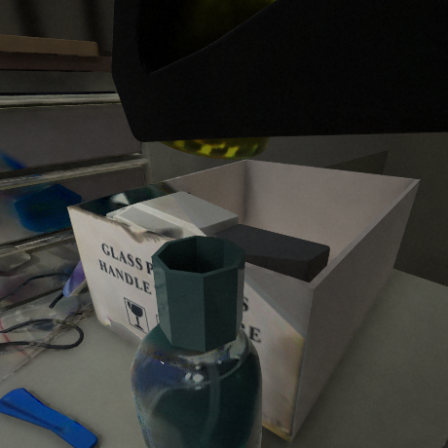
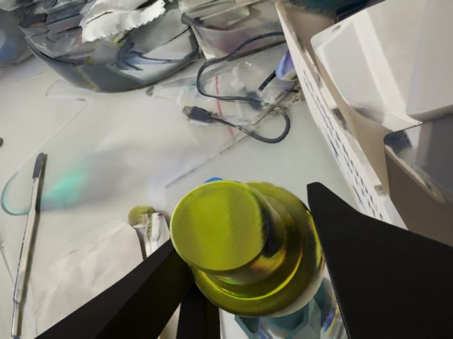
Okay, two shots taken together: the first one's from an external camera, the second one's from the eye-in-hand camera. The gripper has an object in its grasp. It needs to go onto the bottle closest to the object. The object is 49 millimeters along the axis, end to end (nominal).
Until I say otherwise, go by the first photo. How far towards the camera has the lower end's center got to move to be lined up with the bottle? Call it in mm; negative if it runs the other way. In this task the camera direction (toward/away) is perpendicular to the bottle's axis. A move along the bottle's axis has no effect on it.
6.9
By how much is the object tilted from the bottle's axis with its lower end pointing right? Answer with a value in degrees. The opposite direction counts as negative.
-11
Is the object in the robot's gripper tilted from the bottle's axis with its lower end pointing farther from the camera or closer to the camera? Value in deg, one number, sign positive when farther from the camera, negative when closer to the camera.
10
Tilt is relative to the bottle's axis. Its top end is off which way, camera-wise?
Toward the camera.
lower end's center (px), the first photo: (204, 136)
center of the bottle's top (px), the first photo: (199, 253)
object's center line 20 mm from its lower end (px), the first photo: (222, 26)
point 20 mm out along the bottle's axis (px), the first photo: (196, 171)
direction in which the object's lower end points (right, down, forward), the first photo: [-0.18, 0.75, 0.64]
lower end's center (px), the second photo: (268, 257)
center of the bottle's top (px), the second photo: (271, 305)
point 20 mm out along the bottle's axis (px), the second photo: (254, 285)
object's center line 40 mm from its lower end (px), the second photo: (232, 235)
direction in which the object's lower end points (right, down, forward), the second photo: [0.24, 0.27, 0.93]
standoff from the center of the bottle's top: 26.3 mm
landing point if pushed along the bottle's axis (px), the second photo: (289, 288)
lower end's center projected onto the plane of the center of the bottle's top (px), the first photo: (206, 242)
